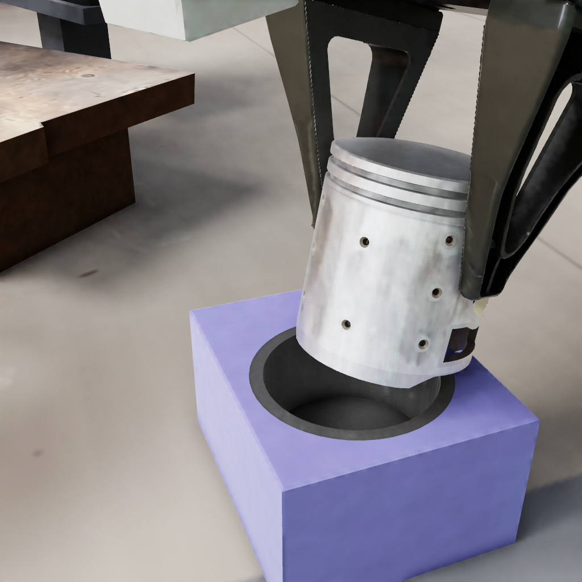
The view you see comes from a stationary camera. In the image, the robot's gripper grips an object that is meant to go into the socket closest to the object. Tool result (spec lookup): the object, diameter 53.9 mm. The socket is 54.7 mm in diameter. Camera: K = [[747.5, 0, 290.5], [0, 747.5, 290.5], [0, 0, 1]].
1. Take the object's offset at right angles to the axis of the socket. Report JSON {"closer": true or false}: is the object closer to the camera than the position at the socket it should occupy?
{"closer": false}
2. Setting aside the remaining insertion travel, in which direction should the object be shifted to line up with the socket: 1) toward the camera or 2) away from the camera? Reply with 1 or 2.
1
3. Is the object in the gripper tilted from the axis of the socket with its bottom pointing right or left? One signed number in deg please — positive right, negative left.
-9
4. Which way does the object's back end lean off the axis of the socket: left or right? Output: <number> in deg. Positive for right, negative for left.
9
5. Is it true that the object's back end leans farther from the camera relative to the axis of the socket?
yes
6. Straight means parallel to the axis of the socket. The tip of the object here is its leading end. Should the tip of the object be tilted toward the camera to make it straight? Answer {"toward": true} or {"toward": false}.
{"toward": false}
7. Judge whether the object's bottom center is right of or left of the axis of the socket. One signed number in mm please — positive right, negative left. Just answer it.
8.7
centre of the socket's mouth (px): [351, 372]
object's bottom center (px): [380, 346]
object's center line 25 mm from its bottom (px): [398, 270]
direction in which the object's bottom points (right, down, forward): [-0.17, 0.92, 0.34]
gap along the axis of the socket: 7.9 mm
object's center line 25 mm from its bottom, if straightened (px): [385, 274]
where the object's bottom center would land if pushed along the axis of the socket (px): [379, 367]
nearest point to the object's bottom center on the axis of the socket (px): [352, 351]
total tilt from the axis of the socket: 14 degrees
